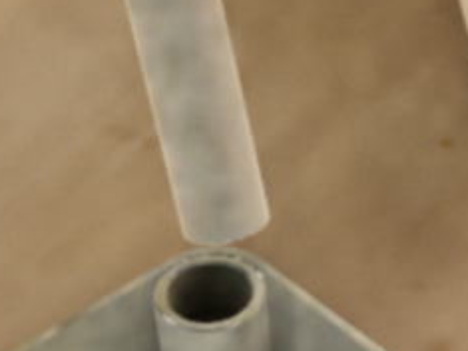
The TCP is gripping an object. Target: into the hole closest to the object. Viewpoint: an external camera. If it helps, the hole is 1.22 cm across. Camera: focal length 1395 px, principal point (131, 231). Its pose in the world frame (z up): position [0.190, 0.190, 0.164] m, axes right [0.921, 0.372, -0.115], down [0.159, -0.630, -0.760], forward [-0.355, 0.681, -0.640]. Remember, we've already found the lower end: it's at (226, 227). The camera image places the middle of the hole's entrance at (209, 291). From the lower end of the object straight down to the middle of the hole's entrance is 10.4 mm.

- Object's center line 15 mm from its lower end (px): (203, 126)
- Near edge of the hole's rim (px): (211, 321)
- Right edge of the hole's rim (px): (252, 286)
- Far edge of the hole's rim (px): (206, 262)
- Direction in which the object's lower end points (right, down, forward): [0.24, 0.91, 0.34]
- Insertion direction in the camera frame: [0.12, 0.76, 0.64]
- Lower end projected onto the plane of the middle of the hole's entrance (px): (232, 282)
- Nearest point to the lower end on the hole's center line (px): (203, 235)
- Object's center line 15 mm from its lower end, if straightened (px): (218, 141)

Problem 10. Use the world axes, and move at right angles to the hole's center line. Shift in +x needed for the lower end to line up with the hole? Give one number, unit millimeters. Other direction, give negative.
-2.6

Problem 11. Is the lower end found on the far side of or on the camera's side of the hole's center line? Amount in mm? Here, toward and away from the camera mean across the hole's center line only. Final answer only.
1.3 mm to the far side

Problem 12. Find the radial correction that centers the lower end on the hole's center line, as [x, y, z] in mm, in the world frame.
[-2.6, -2.5, 0.0]

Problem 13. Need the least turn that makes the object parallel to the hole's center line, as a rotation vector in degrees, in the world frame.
[15, 14, 0]

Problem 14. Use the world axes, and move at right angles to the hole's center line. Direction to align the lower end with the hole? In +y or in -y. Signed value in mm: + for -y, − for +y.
2.5

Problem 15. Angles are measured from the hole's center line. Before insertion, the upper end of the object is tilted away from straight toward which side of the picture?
Left

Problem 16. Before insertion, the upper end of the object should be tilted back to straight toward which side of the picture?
Right

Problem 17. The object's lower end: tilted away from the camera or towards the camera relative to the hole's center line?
Towards
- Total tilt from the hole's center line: 21 degrees
